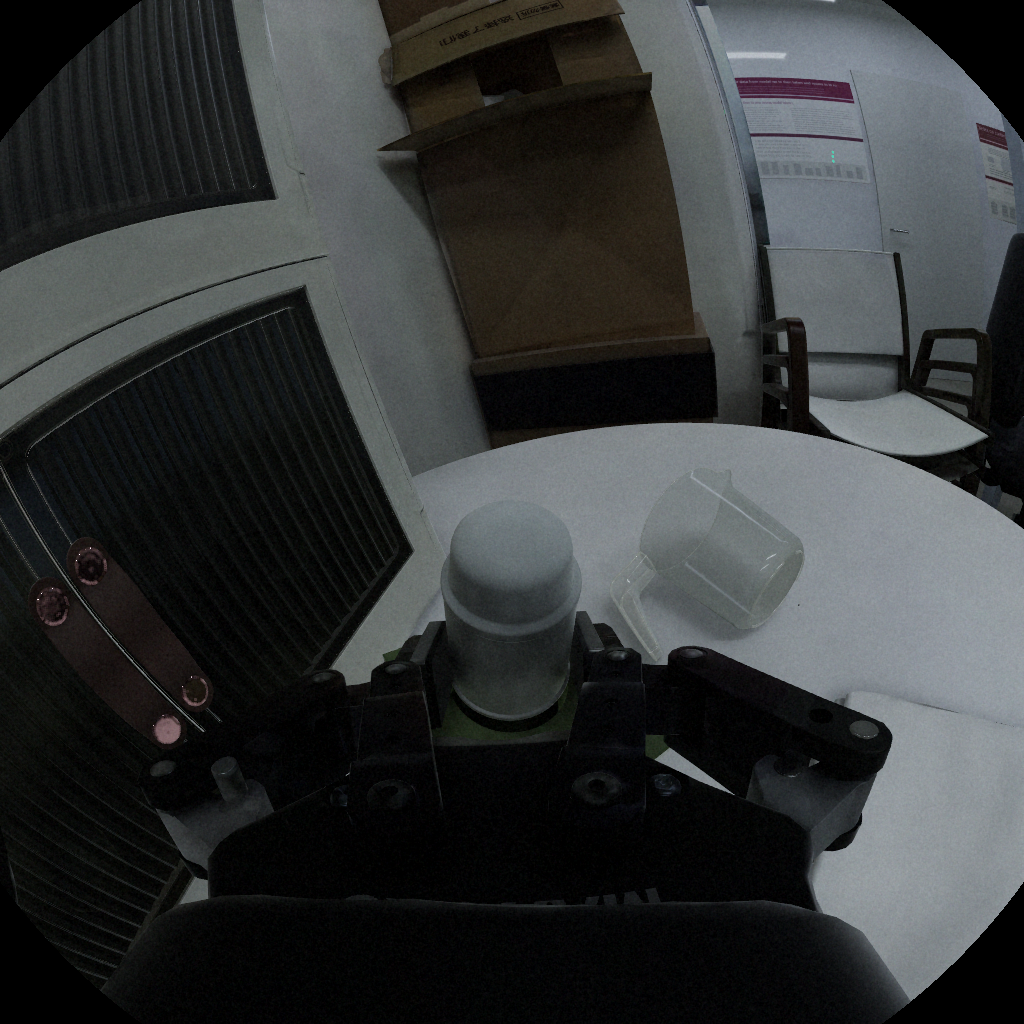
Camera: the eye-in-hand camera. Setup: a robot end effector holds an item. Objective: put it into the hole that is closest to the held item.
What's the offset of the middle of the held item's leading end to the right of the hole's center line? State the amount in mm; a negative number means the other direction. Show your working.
Leading end at (509, 666), hole at (508, 678)
Gap along the axis ≈ 5.0 mm
Pushed straight in, it lands at (508, 673)
Its miss has a component of 1.6 px to the left
Scale that way ≈ 2.7 px/mm
Offset = 1.6 / 2.7 = 0.6 mm
Answer: -0.6
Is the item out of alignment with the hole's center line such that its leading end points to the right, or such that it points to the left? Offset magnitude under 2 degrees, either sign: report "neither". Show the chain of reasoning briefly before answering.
Leading end at (509, 666)
50 mm back along its center line: (513, 584)
If it were straight, that would be at (524, 572)
The difference has a component of 9.0 px to the left
At about 3.63 px/mm, that's 9.0 / 3.63 = 2.5 mm
Its back end leans asin(2.5 / 50) = 3° that way, so its leading end points to the right
Answer: Right
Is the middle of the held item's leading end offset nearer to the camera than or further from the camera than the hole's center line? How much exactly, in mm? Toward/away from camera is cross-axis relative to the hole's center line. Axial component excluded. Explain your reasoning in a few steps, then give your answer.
Leading end at (509, 666), hole at (508, 678)
Gap along the axis ≈ 5.0 mm
Pushed straight in, it lands at (508, 673)
Its miss has a component of 4.7 px further from the camera
Scale that way ≈ 2.26 px/mm
Offset = 4.7 / 2.26 = 2.1 mm
Answer: Further, 2.1 mm
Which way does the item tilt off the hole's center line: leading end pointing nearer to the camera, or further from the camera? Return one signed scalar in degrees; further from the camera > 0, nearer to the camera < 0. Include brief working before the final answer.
Leading end at (509, 666)
50 mm back along its center line: (513, 584)
If it were straight, that would be at (524, 572)
The difference has a component of 13.5 px nearer to the camera
At about 2.61 px/mm, that's 13.5 / 2.61 = 5.2 mm
Its back end leans asin(5.2 / 50) = 6° that way, so its leading end points further from the camera
Answer: 6
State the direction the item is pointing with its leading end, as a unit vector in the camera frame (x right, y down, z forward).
[-0.03, 0.73, 0.69]
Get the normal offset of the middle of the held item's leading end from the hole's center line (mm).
2.2 mm
